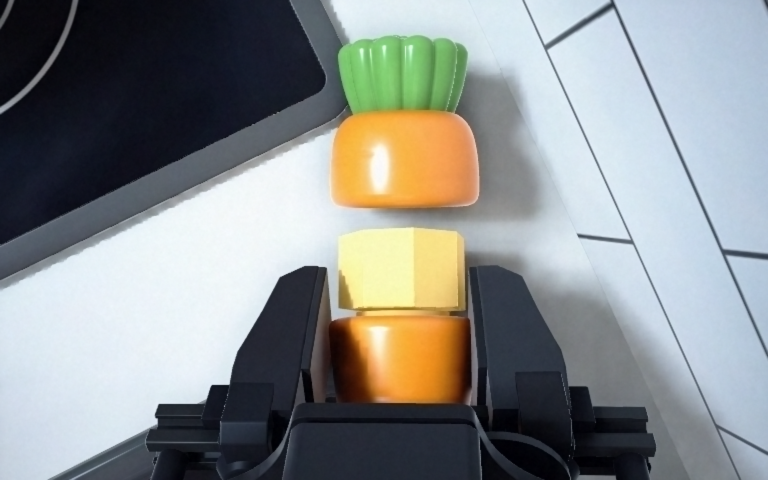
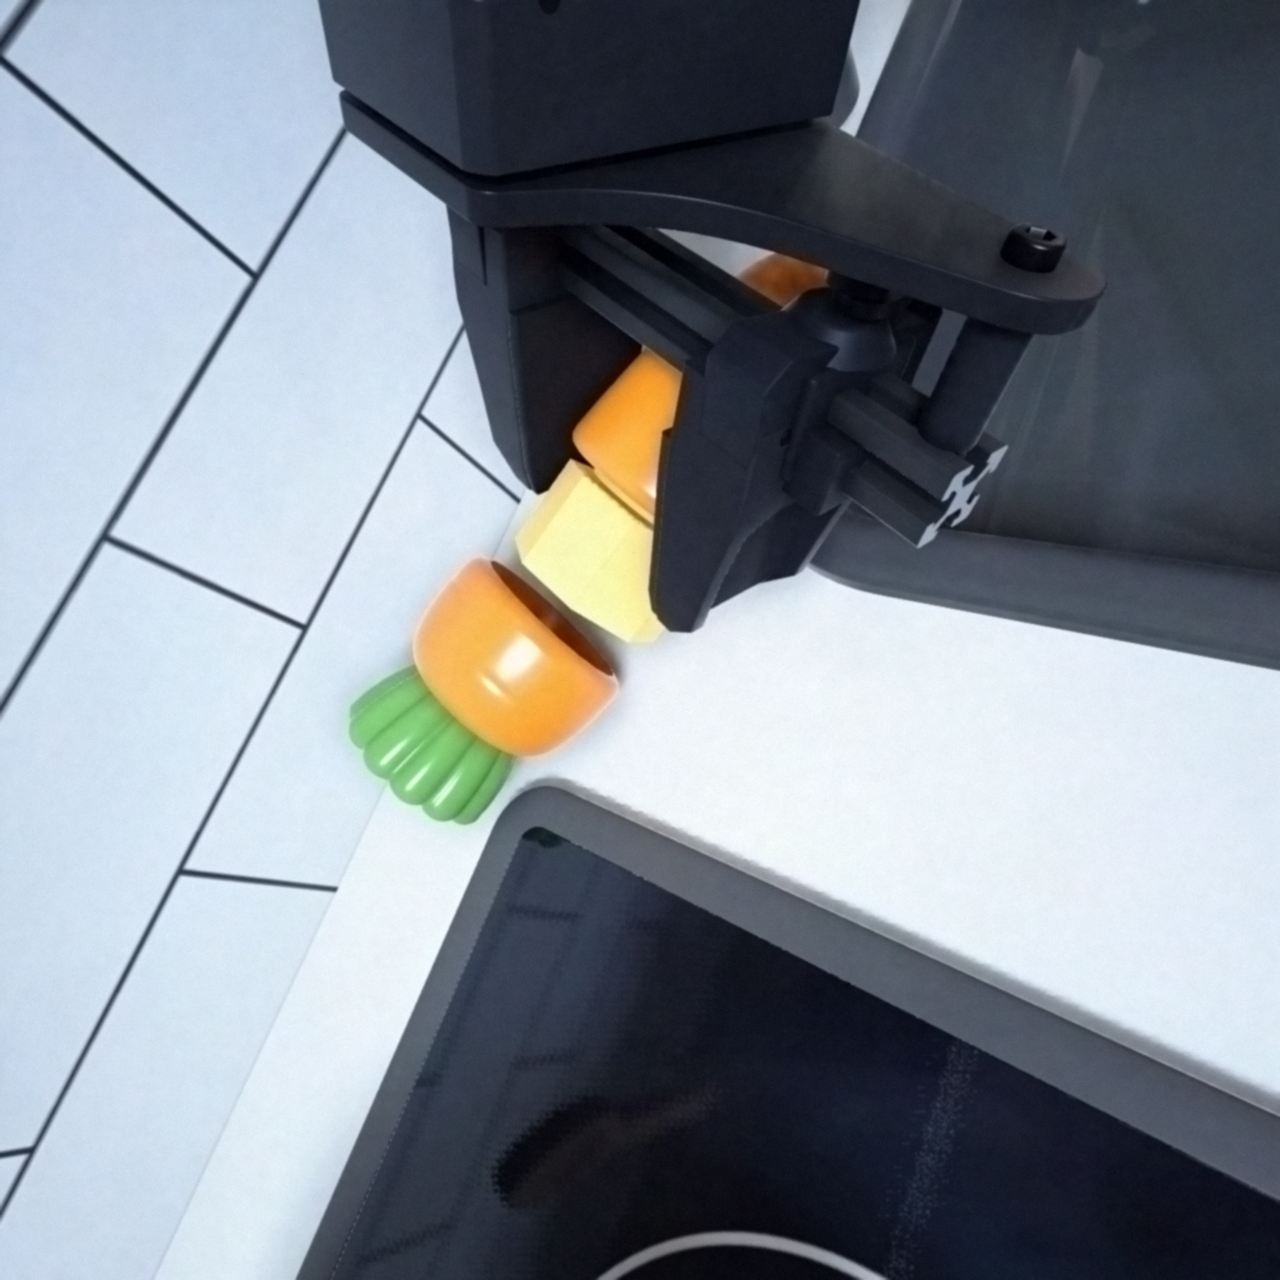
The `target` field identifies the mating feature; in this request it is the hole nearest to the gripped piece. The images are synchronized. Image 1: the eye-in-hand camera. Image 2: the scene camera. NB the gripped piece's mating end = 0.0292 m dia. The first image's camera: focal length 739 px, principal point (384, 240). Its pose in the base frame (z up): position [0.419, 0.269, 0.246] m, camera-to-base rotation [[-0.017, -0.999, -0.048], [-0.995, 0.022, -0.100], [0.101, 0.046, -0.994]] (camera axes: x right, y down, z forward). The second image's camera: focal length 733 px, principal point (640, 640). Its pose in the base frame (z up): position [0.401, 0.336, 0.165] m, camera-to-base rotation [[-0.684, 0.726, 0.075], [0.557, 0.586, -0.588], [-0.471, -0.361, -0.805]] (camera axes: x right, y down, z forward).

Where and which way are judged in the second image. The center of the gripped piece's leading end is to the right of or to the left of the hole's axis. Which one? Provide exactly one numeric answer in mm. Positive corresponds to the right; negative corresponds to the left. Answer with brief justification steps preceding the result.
Leading end at (584, 590), hole at (553, 618)
Gap along the axis ≈ 7.8 mm
Pushed straight in, it lands at (555, 621)
Its miss has a component of 3.1 px to the right
Scale that way ≈ 5.45 px/mm
Offset = 3.1 / 5.45 = 0.6 mm
Final answer: 0.6

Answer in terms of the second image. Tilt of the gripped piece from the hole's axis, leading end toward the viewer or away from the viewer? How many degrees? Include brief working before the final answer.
If it were straight, the gripped piece would be seen about 86° from end-on
It's seen about 76° from end-on
Its back end leans 86 - 76 = 10° toward the viewer, so its leading end points away from the viewer
Final answer: away, 10°

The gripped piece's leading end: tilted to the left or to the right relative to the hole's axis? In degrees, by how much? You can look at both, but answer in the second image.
right, 7°

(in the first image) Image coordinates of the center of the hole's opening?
(404, 206)

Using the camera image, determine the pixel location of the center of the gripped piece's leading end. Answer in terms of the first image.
(402, 237)

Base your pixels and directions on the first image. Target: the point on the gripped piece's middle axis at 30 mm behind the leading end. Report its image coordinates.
(402, 359)

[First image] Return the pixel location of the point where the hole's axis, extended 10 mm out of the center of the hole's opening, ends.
(405, 246)

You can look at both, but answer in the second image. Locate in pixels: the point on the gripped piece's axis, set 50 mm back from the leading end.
(759, 358)

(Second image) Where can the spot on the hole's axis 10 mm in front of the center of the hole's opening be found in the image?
(590, 579)

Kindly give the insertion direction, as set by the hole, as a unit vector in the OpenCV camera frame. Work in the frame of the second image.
[-0.69, 0.72, 0.06]

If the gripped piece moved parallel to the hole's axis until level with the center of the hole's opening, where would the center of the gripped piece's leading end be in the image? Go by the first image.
(401, 206)
